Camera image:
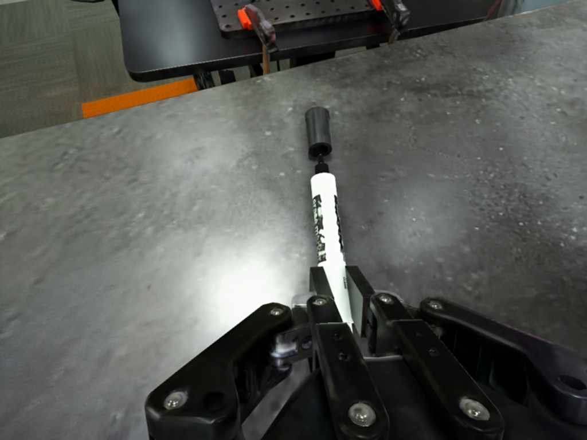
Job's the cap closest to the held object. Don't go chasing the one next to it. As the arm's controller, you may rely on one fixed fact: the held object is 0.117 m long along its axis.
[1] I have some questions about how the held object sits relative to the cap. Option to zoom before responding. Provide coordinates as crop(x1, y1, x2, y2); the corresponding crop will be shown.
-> crop(260, 130, 360, 230)
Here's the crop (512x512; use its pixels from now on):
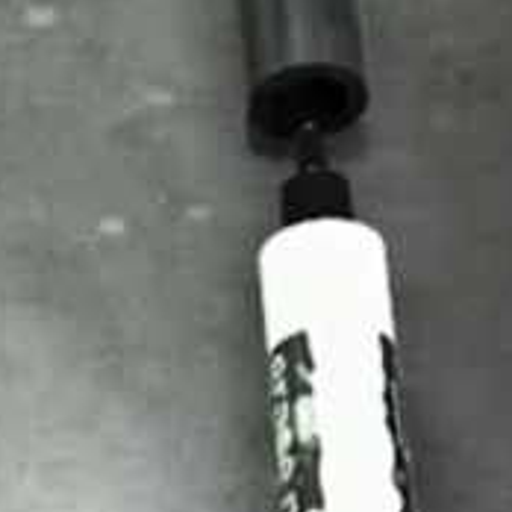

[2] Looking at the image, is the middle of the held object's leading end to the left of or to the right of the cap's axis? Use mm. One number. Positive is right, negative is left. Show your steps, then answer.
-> Leading end at (307, 124), cap at (308, 102)
Gap along the axis ≈ 2.2 mm
Pushed straight in, it lands at (306, 110)
Its miss has a component of 2.9 px left
Scale that way ≈ 7.49 px/mm
Offset = 2.9 / 7.49 = 0.4 mm
So: -0.4

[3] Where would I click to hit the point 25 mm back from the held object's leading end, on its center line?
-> (324, 282)

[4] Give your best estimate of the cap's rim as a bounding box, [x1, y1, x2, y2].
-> [269, 77, 347, 127]

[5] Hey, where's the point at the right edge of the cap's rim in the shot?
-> (348, 97)

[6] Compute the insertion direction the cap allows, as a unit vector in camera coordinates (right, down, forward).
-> [-0.04, -0.90, 0.43]

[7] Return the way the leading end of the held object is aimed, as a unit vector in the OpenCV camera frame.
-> [-0.04, -0.90, 0.43]
